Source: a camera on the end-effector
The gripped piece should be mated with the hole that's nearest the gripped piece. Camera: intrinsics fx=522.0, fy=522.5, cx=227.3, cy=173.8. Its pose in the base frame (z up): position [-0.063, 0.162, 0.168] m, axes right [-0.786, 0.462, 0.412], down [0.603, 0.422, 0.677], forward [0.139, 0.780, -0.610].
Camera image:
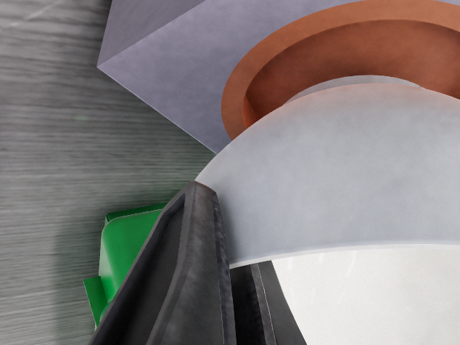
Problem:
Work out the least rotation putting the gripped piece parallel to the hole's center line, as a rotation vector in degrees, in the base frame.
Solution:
[0, -1, 0]
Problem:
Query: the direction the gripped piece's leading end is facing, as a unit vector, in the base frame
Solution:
[-0.49, 0.06, -0.87]
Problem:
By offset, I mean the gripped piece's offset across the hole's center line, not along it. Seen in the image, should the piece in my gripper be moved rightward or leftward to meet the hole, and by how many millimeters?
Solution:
Rightward, 3.9 mm
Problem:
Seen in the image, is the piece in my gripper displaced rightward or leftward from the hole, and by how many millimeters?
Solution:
Leftward, 3.9 mm
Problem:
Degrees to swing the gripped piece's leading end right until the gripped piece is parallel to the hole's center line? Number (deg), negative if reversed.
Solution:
-1
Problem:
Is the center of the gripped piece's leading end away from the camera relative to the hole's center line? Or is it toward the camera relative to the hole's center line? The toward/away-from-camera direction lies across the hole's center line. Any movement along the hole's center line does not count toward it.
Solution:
Away
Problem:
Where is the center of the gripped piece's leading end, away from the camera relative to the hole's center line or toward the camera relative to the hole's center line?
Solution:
Away
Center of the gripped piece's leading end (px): (354, 129)
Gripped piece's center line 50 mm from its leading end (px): (365, 274)
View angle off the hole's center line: 53°
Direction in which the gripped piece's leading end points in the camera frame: [0.06, -0.86, 0.51]
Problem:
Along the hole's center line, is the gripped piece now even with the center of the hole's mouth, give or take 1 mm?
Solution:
Yes
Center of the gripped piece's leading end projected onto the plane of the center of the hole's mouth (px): (354, 129)
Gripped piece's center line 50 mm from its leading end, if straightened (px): (367, 273)
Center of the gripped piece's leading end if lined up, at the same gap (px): (365, 114)
